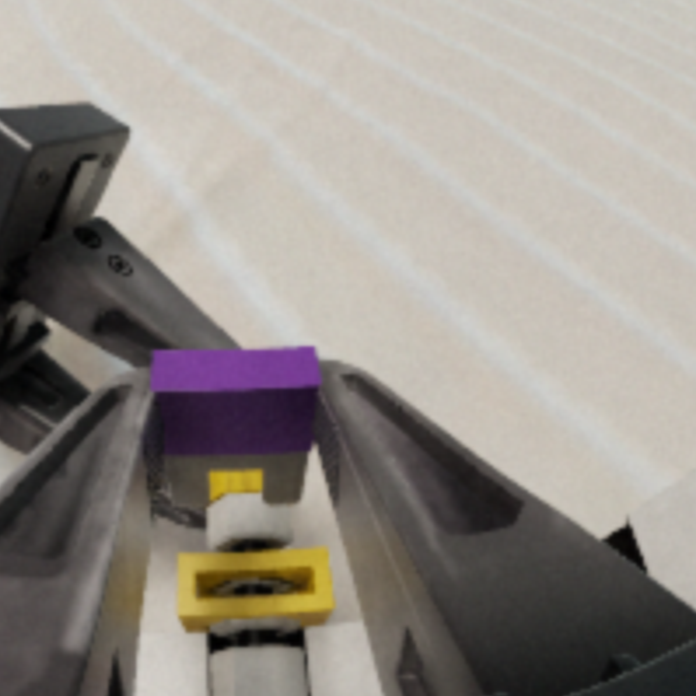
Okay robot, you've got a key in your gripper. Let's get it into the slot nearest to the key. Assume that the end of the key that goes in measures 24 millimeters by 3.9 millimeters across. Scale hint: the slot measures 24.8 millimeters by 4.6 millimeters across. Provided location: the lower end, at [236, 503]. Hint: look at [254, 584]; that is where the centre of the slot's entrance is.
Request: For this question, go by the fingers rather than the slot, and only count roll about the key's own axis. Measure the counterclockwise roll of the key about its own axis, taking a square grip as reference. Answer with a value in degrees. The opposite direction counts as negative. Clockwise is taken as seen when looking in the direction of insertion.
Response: -1
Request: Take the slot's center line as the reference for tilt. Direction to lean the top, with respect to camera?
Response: Toward the camera.
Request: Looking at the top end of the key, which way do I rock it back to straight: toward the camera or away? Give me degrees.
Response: Toward the camera, 6°
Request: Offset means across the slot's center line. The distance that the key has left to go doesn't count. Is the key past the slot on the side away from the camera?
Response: Yes
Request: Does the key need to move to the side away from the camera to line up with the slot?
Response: No
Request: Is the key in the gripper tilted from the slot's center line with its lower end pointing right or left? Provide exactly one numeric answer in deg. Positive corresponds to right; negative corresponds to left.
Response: 0
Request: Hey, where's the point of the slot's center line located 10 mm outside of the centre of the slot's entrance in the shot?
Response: [255, 572]
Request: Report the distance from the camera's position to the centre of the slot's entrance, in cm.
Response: 14.2 cm
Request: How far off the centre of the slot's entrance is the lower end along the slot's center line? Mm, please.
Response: Unclear when looking along the axis: about 12 to 27 mm. A look from the side would help.
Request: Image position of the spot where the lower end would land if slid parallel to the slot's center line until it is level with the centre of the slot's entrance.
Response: [237, 535]
